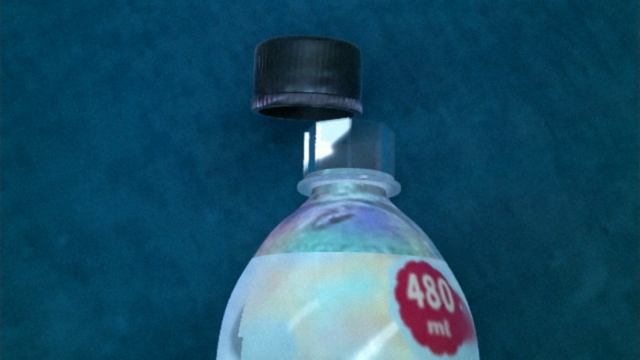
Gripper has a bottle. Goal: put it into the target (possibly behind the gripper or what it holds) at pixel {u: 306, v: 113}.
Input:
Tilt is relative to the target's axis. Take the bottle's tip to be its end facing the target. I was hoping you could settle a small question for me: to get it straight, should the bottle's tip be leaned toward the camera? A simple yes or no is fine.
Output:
Yes
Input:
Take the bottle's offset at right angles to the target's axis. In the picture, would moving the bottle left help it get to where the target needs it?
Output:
Yes
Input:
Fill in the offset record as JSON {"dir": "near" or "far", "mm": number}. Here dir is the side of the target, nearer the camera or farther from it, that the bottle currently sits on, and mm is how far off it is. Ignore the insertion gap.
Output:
{"dir": "far", "mm": 4.6}
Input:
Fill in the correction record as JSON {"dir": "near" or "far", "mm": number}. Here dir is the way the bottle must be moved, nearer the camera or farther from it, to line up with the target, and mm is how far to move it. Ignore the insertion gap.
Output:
{"dir": "near", "mm": 4.6}
